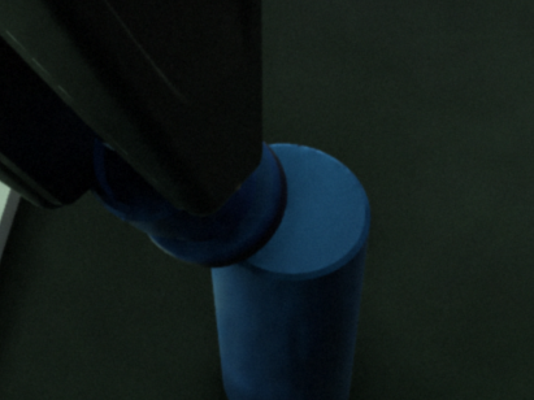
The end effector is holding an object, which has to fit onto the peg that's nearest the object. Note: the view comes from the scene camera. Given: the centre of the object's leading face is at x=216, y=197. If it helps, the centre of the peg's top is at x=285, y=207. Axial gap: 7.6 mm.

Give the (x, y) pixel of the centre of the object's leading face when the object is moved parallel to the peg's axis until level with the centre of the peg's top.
x=219, y=233
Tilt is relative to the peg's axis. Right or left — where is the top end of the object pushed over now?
It is pushed over to the left.
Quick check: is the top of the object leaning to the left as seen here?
Yes.
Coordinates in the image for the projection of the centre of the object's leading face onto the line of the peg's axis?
x=285, y=170
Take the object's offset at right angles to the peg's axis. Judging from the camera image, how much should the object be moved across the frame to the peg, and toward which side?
6.5 mm toward the right
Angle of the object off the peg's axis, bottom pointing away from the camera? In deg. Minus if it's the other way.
11
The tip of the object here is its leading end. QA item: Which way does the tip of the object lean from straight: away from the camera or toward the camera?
The tip leans 11° away from the camera.
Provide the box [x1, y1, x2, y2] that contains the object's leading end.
[149, 129, 289, 269]
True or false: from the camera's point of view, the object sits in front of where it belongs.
True
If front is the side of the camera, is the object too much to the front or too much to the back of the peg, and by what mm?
Too much to the front, 3.1 mm.
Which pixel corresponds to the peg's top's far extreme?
x=281, y=140
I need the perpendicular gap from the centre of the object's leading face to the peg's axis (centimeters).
0.73
